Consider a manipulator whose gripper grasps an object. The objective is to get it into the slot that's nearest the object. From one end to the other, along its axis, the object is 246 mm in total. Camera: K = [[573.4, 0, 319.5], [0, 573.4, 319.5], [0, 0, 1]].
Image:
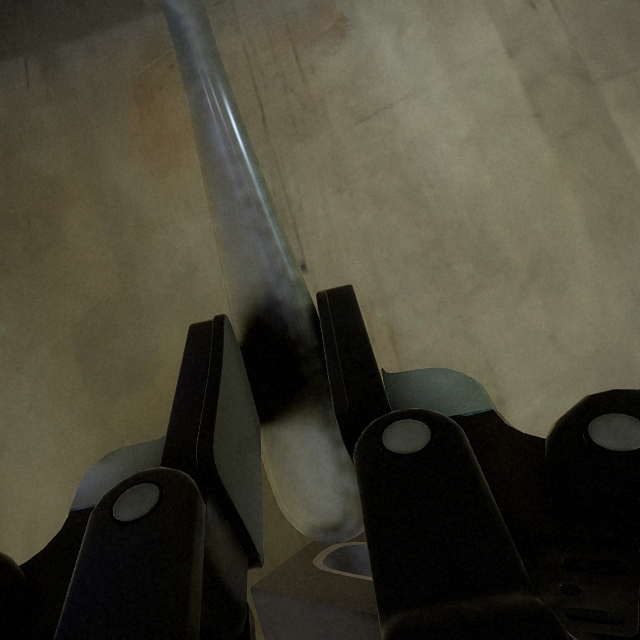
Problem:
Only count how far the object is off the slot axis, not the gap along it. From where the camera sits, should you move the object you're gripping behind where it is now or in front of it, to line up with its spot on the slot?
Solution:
In front
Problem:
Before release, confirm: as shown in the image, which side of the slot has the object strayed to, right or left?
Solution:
Left
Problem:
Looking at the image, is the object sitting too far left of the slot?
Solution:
Yes
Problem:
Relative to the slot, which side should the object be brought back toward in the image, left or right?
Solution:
Right
